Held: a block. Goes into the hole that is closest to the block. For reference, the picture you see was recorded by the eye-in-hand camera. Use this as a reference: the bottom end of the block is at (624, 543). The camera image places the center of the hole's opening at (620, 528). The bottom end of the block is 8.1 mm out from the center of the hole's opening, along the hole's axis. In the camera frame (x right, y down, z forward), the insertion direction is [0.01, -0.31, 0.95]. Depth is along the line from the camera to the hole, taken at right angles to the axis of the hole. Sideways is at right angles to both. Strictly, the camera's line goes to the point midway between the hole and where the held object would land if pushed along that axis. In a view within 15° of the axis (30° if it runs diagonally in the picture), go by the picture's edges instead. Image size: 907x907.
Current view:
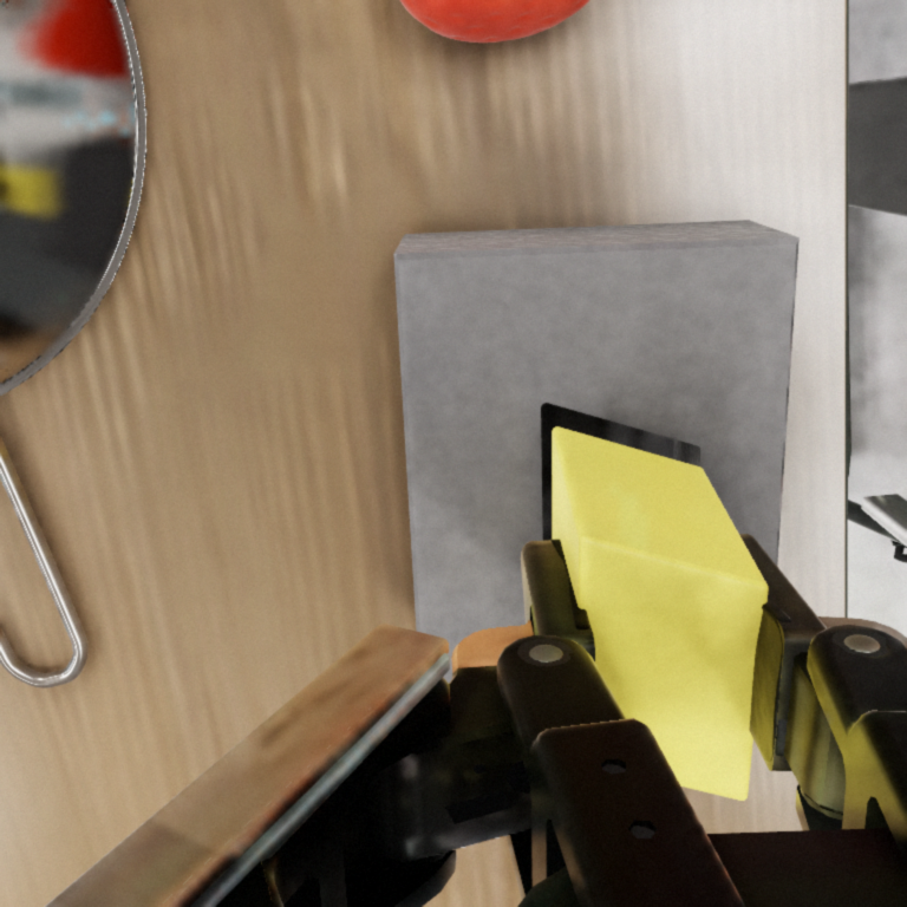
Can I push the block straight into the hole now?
Not yet. Tilt the block's tail end 5° toward the camera, pivoting on its leading end. Then guide it straight in.
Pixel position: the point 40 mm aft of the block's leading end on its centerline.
(669, 677)
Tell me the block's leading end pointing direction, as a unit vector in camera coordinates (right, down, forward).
[0.00, -0.40, 0.91]
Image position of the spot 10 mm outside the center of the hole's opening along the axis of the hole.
(628, 549)
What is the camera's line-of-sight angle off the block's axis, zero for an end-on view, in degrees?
31°
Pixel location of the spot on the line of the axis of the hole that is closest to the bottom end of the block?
(626, 545)
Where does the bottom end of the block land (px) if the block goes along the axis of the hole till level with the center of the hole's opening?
(618, 526)
